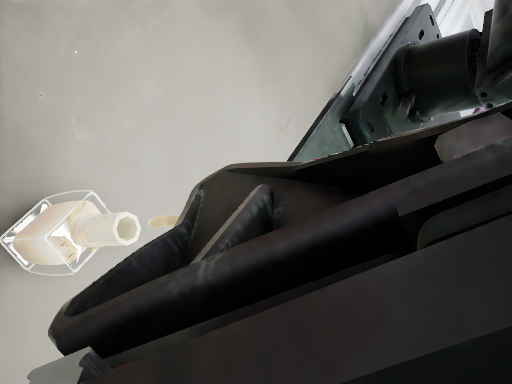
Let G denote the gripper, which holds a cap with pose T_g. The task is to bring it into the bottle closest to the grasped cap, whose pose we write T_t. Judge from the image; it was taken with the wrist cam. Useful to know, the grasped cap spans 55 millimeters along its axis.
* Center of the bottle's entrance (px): (127, 228)
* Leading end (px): (150, 222)
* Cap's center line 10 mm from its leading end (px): (169, 220)
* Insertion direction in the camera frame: [-0.75, 0.08, 0.65]
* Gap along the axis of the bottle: 8.4 mm
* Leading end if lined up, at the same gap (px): (142, 227)
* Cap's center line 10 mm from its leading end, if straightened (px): (170, 220)
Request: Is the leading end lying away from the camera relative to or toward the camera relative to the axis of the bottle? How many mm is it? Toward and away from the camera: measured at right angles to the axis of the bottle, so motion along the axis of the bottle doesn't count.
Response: Away, 3.4 mm
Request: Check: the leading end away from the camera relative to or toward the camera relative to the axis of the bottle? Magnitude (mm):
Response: Away, 3.4 mm
